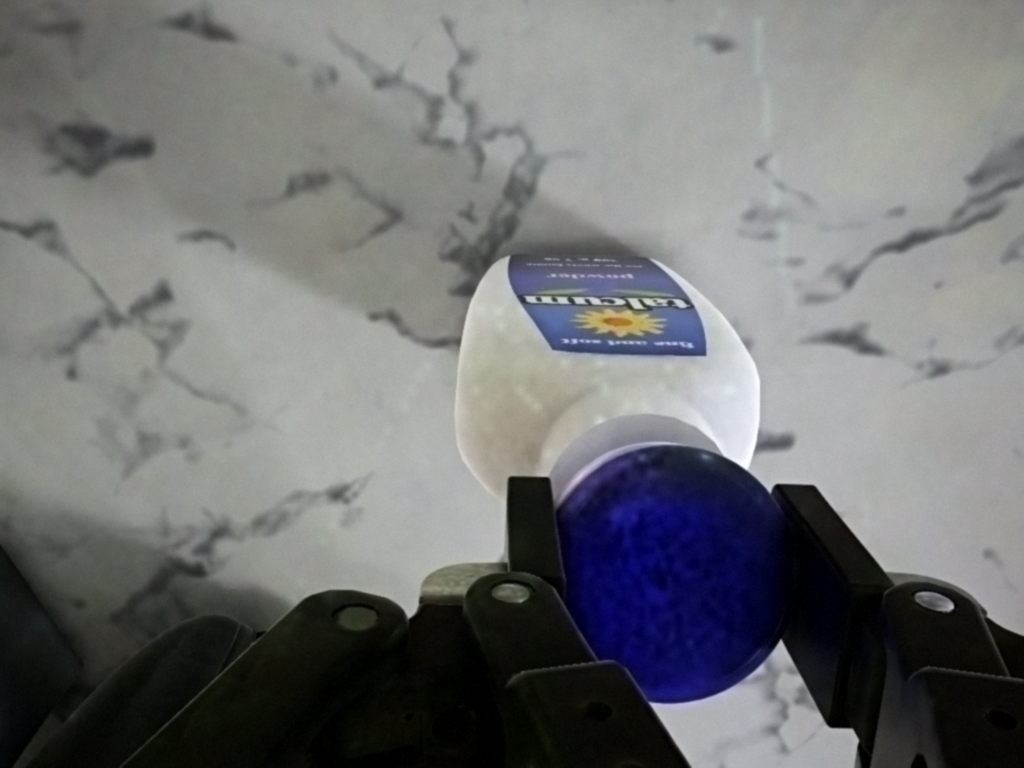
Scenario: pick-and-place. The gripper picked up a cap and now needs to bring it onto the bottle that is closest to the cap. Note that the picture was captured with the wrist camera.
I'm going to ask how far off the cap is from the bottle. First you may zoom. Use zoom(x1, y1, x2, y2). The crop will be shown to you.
zoom(360, 280, 800, 720)
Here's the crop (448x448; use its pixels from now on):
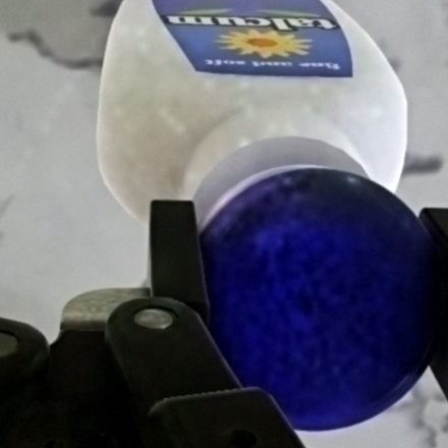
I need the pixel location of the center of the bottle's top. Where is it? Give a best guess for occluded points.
x=284, y=229
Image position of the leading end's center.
x=300, y=285
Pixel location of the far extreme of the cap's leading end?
x=344, y=399
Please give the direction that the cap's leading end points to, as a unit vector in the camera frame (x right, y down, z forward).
[-0.04, 0.02, 1.00]
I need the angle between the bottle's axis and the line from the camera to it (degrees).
26 degrees
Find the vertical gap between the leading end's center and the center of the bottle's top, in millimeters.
20.6 mm
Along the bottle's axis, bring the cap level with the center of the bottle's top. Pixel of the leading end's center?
x=282, y=232
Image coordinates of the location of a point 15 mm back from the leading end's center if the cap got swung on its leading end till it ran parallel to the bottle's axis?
x=316, y=333
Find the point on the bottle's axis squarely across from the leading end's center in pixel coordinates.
x=302, y=282
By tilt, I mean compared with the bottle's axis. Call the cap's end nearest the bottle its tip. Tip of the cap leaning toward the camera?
No
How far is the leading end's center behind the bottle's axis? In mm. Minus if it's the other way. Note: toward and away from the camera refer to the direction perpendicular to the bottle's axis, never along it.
0.5
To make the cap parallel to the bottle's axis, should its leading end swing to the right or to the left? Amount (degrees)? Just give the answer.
Right, 7 degrees
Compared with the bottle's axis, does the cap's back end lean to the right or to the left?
Right
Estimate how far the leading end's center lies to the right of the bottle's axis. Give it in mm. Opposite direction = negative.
-0.5
